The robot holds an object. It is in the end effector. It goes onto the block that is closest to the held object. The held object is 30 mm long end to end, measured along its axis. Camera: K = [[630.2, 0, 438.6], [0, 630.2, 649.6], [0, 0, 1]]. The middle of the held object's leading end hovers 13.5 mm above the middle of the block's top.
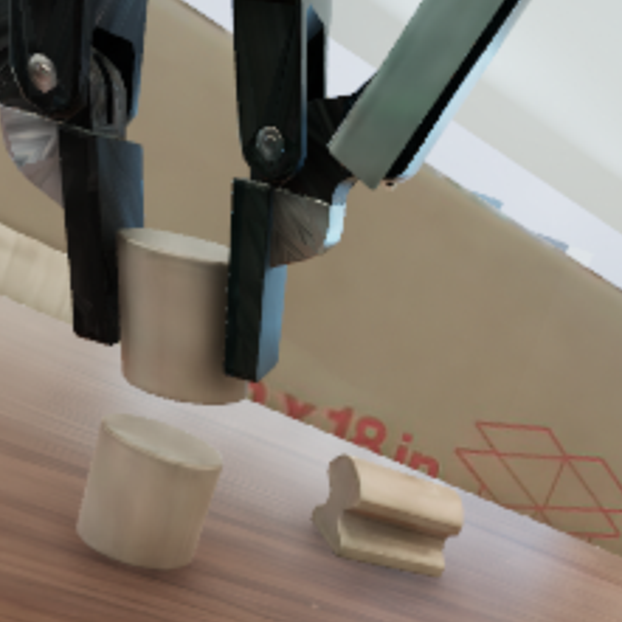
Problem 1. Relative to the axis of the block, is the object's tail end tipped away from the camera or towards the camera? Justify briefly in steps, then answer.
If it were straight, the object would be seen about 78° from end-on
It's seen about 73° from end-on
Its tail end leans 78 - 73 = 5° towards the camera, so its leading end points away from the camera
Answer: Towards
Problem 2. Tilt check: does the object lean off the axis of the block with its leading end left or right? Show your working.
Leading end at (187, 384)
30 mm back along its center line: (189, 245)
If it were straight, that would be at (221, 255)
The difference has a component of 35.1 px left
At about 5.14 px/mm, that's 35.1 / 5.14 = 6.8 mm
Its tail end leans asin(6.8 / 30) = 13° that way, so its leading end points right
Answer: Right
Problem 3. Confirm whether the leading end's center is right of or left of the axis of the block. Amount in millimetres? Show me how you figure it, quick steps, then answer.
Leading end at (187, 384), block at (165, 439)
Gap along the axis ≈ 13.5 mm
Pushed straight on, it lands at (173, 435)
Its miss has a component of 6.5 px right
Scale that way ≈ 4.44 px/mm
Offset = 6.5 / 4.44 = 1.5 mm
Answer: Right, 1.5 mm
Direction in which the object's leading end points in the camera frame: [-0.24, 0.78, 0.58]
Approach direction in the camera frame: [-0.43, 0.80, 0.42]
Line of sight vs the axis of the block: 73°
